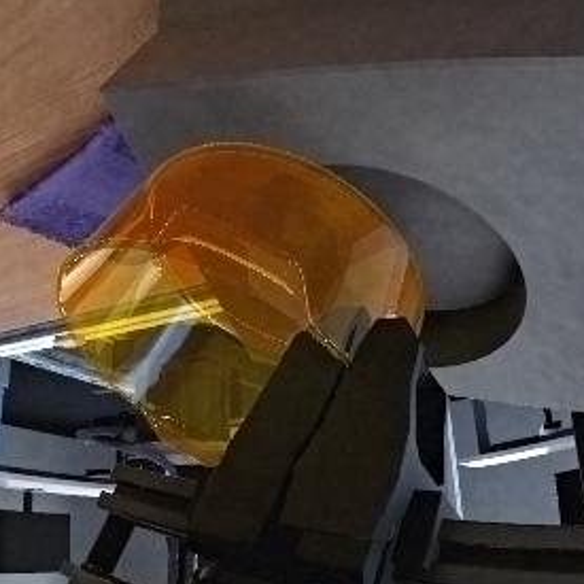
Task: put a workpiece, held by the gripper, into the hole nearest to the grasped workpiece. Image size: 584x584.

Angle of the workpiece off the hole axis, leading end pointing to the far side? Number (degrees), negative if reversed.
+4
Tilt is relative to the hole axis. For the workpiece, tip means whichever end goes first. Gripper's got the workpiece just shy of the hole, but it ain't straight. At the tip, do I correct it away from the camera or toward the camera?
Toward
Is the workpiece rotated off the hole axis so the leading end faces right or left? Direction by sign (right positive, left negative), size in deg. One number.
+2
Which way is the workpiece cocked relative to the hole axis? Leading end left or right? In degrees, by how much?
right, 2°
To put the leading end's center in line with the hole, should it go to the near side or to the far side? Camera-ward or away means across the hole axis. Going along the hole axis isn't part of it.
far side
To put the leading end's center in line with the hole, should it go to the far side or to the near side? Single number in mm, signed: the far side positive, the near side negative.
+2.8
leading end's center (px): (276, 268)
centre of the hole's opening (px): (375, 282)
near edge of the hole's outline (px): (429, 184)
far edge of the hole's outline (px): (337, 347)
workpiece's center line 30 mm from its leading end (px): (224, 355)
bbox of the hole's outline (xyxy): [238, 164, 526, 367]
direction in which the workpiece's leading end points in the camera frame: [0.45, -0.62, 0.64]
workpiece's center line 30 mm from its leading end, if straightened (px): (227, 361)
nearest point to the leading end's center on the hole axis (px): (363, 313)
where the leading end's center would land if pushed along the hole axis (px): (292, 239)
